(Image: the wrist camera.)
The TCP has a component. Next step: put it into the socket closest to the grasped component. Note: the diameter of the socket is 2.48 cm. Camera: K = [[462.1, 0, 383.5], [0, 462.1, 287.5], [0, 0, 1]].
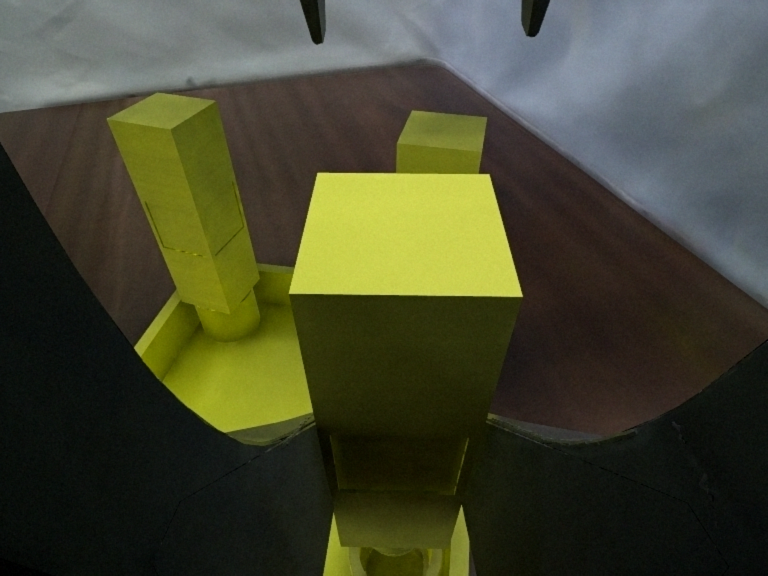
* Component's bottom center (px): [394, 523]
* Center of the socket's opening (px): [395, 548]
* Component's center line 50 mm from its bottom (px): [396, 454]
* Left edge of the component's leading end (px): [363, 521]
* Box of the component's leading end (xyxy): [363, 492, 424, 557]
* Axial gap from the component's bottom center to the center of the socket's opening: 9 mm
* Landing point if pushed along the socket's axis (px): [393, 532]

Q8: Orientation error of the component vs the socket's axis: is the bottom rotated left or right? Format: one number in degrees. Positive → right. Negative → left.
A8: 0

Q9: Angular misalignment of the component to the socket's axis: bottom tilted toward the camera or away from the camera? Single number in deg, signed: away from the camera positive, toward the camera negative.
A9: 1

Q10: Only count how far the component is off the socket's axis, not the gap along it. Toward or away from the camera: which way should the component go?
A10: Toward the camera

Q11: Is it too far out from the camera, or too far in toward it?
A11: Too far out from the camera, 5 mm.

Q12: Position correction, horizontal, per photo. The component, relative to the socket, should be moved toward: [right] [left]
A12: Right

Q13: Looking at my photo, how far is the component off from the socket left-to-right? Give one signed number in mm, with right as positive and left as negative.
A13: -1 mm
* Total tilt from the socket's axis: 1 deg
